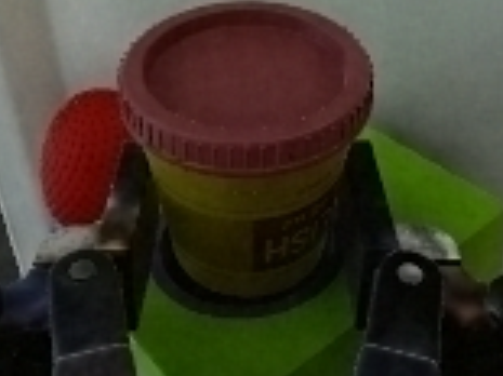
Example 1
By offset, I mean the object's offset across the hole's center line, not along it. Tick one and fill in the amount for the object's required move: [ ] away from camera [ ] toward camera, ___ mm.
Away from camera, 2 mm

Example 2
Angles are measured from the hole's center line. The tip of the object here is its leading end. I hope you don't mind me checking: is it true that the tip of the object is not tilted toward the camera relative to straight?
Yes

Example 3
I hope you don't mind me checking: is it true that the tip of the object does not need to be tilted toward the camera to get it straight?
No

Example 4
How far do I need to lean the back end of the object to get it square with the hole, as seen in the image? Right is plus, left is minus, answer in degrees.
-3.4°
